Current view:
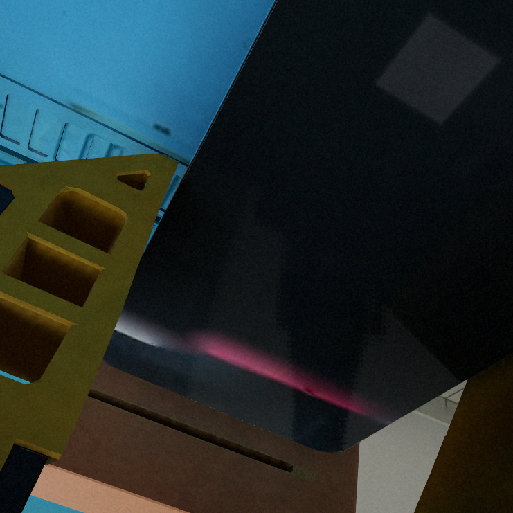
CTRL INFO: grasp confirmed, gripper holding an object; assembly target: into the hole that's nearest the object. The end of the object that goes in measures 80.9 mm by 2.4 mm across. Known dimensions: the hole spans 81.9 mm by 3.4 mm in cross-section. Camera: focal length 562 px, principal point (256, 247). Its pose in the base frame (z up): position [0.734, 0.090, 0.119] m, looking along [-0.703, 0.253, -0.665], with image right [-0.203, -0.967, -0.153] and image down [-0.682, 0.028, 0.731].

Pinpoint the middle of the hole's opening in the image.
(193, 431)
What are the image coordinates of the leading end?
(217, 408)
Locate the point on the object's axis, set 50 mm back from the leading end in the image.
(300, 328)
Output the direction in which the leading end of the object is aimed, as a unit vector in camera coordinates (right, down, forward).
[-0.43, 0.57, 0.70]
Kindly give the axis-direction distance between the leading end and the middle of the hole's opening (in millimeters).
40.1 mm
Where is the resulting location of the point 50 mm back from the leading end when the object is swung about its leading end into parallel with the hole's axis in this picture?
(299, 332)
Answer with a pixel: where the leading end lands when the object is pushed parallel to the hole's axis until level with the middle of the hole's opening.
(173, 448)
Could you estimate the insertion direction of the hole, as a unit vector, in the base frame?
[-0.79, 0.61, 0.00]
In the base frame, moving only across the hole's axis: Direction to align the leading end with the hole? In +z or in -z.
-z
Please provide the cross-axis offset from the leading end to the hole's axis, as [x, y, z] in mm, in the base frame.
[-3.4, -4.4, -8.1]
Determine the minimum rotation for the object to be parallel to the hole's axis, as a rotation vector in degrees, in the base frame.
[-1, -1, 0]
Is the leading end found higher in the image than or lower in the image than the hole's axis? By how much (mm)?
lower, 7.0 mm
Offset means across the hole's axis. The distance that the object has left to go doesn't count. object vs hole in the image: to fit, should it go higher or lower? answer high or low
high
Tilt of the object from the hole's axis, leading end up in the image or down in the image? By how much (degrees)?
down, 1 deg
